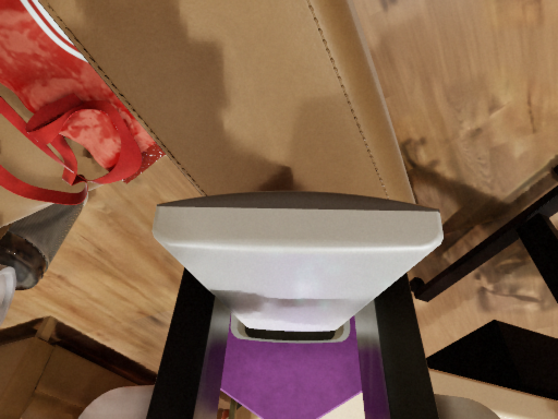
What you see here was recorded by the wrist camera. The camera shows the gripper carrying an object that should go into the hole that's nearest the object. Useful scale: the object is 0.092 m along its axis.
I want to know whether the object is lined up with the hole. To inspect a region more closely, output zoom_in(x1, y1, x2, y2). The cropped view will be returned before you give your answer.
zoom_in(210, 150, 410, 350)
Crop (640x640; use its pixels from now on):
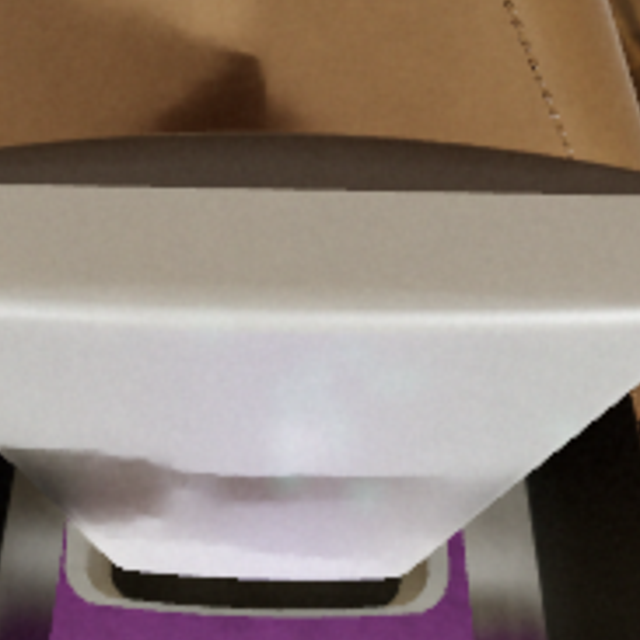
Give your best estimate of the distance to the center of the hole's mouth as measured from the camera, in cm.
13.6 cm
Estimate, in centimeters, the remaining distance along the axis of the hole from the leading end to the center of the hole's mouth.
Hard to tell when looking along the axis: roughly 0.00 to 1.40 cm. A look from the side would help.
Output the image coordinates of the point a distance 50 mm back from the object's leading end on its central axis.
(264, 451)
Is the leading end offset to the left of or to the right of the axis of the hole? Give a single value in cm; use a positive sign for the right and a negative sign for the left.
0.05
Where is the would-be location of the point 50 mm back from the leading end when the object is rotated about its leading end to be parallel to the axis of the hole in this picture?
(265, 493)
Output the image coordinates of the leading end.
(260, 541)
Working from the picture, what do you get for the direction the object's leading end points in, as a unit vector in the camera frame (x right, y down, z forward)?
[0.03, 0.39, 0.92]
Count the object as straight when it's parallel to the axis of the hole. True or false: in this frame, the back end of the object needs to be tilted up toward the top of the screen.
False
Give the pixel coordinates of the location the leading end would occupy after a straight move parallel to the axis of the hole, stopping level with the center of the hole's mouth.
(260, 545)
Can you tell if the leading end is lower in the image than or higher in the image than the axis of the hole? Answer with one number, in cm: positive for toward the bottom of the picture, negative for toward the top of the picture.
-0.04
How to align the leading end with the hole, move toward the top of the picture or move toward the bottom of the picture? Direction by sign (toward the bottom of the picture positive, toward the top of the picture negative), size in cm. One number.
0.04
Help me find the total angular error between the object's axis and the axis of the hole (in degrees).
3°
